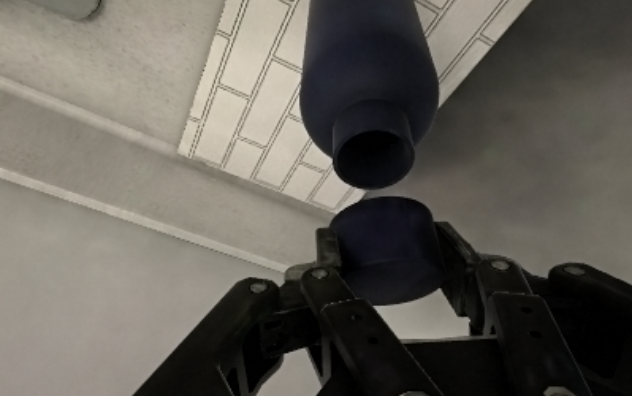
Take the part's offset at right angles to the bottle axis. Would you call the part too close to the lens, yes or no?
No

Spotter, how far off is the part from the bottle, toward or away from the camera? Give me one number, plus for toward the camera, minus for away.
-8.2 mm

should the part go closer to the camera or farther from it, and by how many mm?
closer to the camera, 8.2 mm

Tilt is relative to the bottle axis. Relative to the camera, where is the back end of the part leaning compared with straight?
Away from the camera

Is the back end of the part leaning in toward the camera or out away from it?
away

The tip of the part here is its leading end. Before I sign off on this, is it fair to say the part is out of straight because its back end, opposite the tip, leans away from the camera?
Yes

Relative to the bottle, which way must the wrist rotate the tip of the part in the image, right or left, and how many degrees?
Right, 3 degrees

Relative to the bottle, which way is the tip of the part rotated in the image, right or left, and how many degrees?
Left, 3 degrees
